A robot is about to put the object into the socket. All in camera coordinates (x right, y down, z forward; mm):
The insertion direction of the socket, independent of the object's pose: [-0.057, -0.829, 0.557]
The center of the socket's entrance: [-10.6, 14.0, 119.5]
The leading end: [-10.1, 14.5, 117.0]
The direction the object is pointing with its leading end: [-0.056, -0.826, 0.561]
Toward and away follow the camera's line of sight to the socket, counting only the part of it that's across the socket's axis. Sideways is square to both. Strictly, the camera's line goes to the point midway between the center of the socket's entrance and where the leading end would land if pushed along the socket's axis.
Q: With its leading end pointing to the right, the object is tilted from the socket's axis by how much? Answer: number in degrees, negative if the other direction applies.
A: 0

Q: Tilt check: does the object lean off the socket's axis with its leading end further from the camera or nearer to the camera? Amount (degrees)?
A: 0°

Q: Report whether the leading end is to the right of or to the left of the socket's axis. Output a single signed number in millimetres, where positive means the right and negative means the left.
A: +0.3

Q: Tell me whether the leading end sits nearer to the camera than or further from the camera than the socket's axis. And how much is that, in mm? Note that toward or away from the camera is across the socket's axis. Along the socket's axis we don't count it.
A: 1.8 mm nearer
